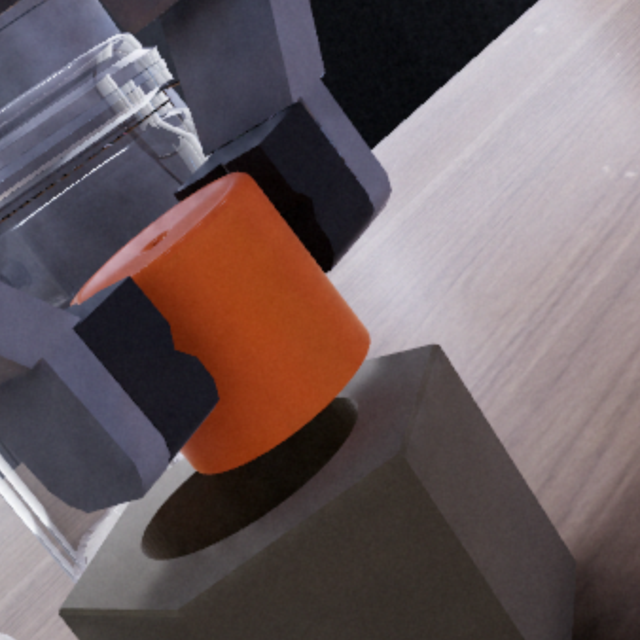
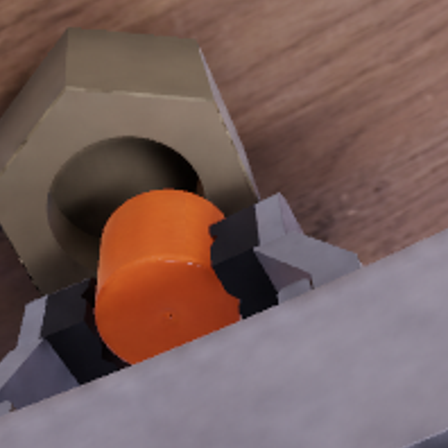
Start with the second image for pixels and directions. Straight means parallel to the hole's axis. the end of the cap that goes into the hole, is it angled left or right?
right

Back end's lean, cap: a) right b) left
b

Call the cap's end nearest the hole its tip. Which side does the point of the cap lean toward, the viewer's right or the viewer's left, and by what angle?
The viewer's right, 4°

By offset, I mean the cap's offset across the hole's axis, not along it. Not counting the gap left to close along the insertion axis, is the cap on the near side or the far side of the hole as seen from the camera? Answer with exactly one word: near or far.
far

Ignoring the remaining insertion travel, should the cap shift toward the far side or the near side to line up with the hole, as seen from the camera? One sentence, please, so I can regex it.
It should shift toward the near side.

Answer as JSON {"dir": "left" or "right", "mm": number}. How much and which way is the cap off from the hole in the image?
{"dir": "right", "mm": 7}
